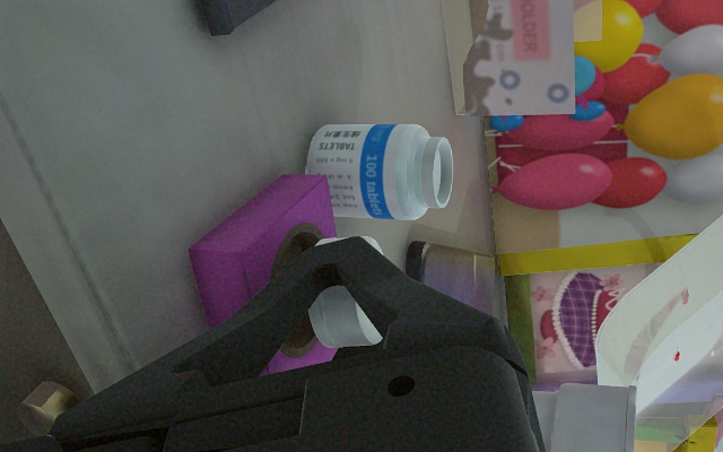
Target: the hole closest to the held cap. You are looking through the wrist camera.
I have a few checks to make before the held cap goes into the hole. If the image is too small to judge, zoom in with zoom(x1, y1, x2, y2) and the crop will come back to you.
zoom(180, 190, 380, 390)
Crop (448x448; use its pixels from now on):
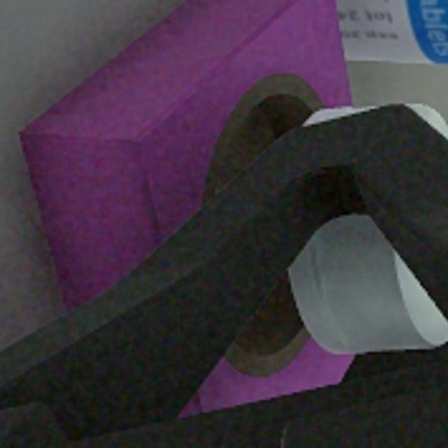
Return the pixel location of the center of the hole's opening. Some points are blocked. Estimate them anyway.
[277, 224]
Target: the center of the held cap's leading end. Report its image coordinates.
[335, 230]
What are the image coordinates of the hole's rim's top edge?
[290, 94]
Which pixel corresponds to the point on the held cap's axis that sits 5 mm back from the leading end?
[376, 227]
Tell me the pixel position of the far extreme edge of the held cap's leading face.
[380, 234]
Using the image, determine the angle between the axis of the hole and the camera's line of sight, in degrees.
62
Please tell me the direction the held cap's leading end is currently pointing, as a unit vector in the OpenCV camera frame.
[-0.94, 0.09, 0.34]
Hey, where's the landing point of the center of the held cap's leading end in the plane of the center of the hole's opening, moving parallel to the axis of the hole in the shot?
[268, 224]
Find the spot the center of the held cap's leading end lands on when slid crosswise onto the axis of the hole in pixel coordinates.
[343, 230]
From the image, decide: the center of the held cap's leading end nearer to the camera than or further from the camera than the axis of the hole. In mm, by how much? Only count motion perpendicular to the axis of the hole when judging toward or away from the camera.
2 mm nearer
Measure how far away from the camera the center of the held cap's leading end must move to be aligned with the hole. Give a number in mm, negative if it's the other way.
2
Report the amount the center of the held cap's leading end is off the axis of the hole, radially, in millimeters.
2
